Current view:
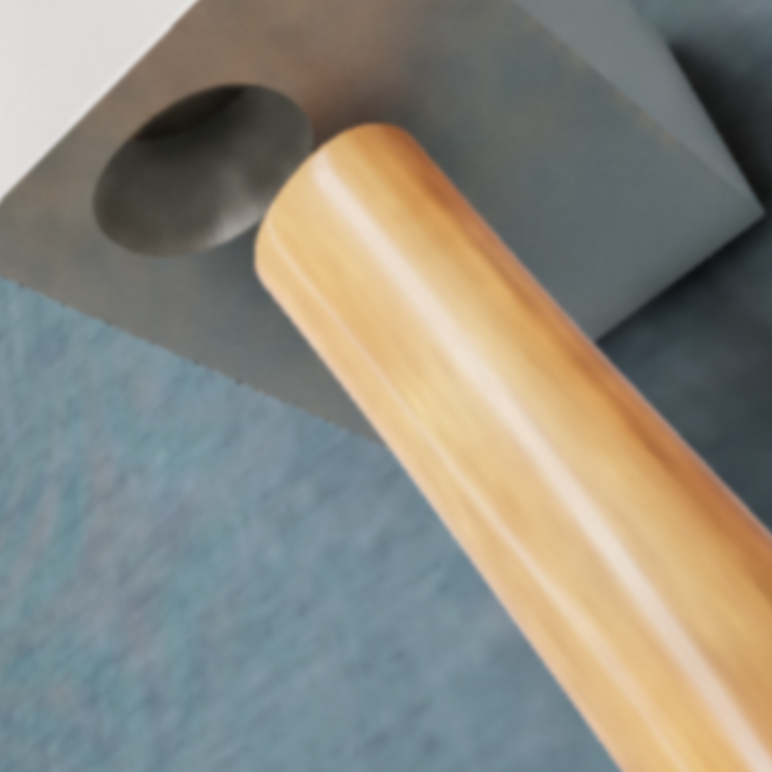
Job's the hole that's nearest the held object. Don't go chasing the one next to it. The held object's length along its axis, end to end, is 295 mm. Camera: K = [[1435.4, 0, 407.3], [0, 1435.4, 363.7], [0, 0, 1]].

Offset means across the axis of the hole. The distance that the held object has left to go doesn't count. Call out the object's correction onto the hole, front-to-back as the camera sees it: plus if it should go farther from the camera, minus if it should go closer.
-2.4 mm

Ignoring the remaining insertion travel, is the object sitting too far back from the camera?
Yes.

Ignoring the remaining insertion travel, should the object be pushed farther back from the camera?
No.

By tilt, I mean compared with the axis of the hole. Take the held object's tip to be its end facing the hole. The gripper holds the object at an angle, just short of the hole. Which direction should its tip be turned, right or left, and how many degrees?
Right, 14.8 degrees

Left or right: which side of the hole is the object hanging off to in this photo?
right

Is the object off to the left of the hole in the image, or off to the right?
It's off to the right.

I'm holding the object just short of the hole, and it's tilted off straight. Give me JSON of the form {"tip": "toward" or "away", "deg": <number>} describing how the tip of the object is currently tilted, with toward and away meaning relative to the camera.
{"tip": "away", "deg": 6.1}
